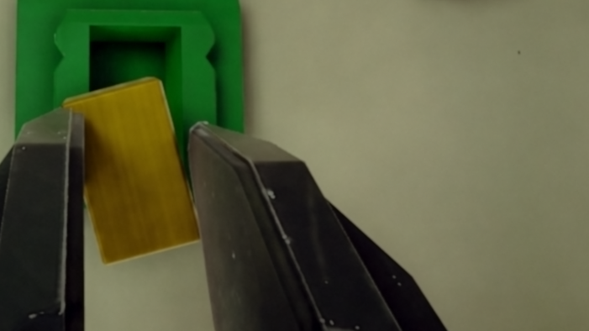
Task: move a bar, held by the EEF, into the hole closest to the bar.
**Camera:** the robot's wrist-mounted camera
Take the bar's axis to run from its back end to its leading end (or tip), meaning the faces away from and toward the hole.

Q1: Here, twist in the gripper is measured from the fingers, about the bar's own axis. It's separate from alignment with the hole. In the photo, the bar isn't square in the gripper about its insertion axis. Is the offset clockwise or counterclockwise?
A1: Counterclockwise

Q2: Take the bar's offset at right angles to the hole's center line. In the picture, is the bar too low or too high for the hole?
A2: It's too low in the picture.

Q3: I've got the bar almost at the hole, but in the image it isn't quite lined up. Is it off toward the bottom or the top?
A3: bottom

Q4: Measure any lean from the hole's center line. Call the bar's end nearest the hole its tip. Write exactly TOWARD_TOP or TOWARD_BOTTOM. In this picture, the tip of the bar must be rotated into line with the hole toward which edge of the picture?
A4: TOWARD_BOTTOM

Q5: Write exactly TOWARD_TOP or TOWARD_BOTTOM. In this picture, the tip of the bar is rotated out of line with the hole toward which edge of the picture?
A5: TOWARD_TOP

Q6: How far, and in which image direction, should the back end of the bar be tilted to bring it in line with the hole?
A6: 4° to the right

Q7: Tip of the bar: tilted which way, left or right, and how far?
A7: 4° to the right

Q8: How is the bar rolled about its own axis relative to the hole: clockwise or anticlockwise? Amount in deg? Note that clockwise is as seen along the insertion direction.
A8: 15 degrees anticlockwise

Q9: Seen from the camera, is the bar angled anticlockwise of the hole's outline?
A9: Yes
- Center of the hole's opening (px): (135,98)
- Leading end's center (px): (126,160)
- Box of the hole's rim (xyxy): [88, 24, 184, 174]

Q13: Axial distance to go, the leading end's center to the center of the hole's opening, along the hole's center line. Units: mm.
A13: Hard to tell when looking along the axis: about 2 to 16 mm. A side view would settle it.
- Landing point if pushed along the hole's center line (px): (121,160)
